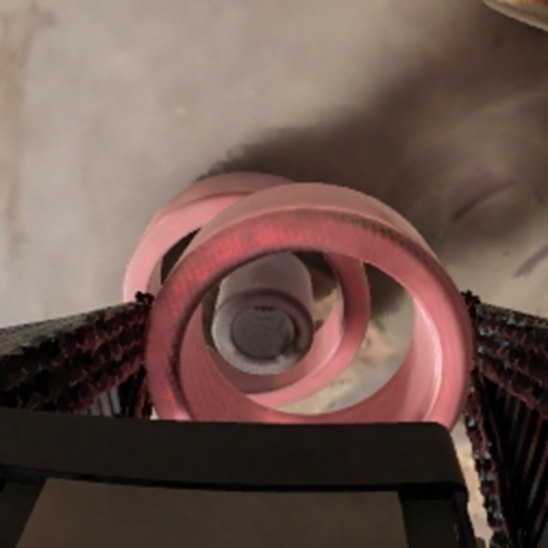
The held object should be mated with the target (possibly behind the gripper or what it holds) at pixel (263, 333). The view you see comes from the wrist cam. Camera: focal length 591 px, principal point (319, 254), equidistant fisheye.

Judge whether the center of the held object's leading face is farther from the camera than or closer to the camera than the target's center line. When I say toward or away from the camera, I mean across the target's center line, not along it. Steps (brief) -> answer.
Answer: Leading end at (308, 321), target at (263, 333)
Gap along the axis ≈ 9.7 mm
Pushed straight on, it lands at (307, 302)
Its miss has a component of 31.7 px closer to the camera
Scale that way ≈ 3.23 px/mm
Offset = 31.7 / 3.23 = 9.8 mm
Answer: closer
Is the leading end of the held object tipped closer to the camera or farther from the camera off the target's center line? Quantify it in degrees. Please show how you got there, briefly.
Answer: If it were straight, the held object would be seen about 30° from end-on
It's seen about 23° from end-on
Its back end leans 30 - 23 = 7° closer to the camera, so its leading end points farther from the camera
Answer: farther, 7 degrees
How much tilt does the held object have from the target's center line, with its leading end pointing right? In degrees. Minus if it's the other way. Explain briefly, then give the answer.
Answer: Leading end at (308, 321)
20 mm back along its center line: (309, 357)
If it were straight, that would be at (310, 367)
The difference has a component of 2.3 px left
At about 4.56 px/mm, that's 2.3 / 4.56 = 0.5 mm
Its back end leans asin(0.5 / 20) = 1° that way, so its leading end points right
Answer: 1
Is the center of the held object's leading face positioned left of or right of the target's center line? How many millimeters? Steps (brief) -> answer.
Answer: Leading end at (308, 321), target at (263, 333)
Gap along the axis ≈ 9.7 mm
Pushed straight on, it lands at (307, 302)
Its miss has a component of 43.7 px right
Scale that way ≈ 3.74 px/mm
Offset = 43.7 / 3.74 = 11.7 mm
Answer: right, 11.7 mm
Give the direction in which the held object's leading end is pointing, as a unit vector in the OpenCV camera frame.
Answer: [-0.03, -0.29, 0.96]
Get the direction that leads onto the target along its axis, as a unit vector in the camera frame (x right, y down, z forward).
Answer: [-0.05, -0.40, 0.91]
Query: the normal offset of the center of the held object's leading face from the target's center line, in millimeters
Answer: 15.3 mm
